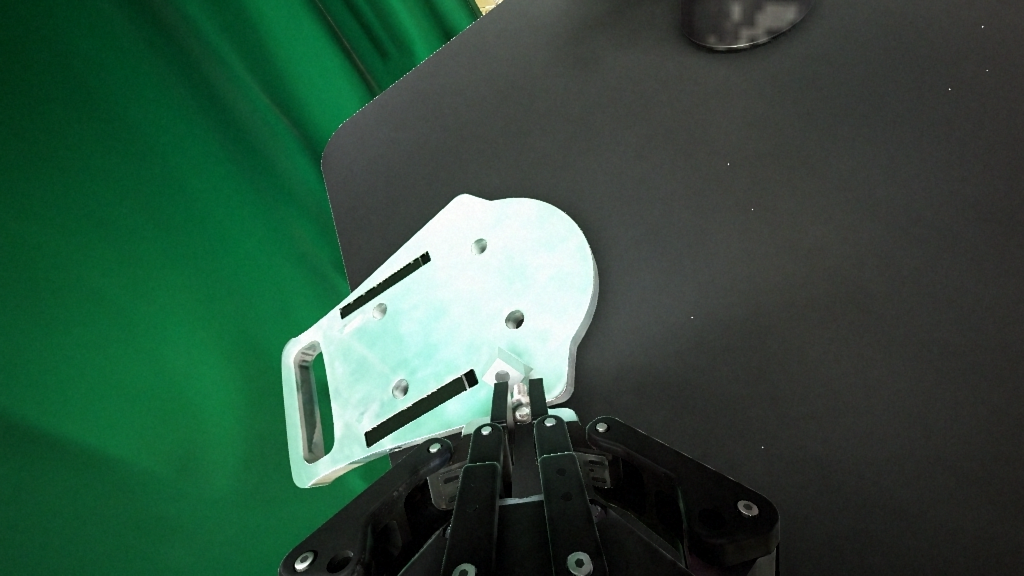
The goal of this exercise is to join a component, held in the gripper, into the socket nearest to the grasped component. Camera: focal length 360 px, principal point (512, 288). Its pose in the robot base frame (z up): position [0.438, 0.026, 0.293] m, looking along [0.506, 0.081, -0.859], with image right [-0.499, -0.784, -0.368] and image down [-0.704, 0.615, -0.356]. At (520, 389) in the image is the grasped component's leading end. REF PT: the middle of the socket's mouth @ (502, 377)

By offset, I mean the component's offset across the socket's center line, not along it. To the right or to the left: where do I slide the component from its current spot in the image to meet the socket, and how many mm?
To the left, 9 mm

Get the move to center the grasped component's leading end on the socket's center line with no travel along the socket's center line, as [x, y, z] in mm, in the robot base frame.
[8.8, 3.3, 7.1]

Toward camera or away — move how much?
7 mm toward the camera.

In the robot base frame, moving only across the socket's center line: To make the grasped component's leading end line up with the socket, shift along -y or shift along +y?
+y

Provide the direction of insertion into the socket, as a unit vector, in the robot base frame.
[0.63, 0.00, -0.78]

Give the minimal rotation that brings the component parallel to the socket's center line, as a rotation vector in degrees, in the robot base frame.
[1, 2, 1]

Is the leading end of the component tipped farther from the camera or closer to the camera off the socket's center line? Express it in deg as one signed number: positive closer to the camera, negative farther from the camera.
3

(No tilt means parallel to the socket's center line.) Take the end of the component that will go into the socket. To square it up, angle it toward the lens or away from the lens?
Away from the lens

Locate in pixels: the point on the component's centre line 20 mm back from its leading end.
(522, 409)

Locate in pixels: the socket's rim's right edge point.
(510, 376)

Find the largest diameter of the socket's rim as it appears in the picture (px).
15 px

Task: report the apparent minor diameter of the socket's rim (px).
15 px

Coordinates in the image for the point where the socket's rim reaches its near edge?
(502, 369)

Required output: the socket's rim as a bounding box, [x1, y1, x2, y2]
[494, 369, 510, 384]

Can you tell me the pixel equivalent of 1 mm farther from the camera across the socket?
1.7

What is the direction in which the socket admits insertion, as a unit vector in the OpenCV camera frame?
[-0.03, -0.16, 0.99]

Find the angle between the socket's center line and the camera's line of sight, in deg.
23°

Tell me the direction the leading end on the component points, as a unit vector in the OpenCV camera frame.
[-0.03, -0.21, 0.98]

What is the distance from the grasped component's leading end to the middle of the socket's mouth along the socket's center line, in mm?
1 mm

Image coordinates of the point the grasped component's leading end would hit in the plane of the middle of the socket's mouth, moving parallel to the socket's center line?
(520, 388)
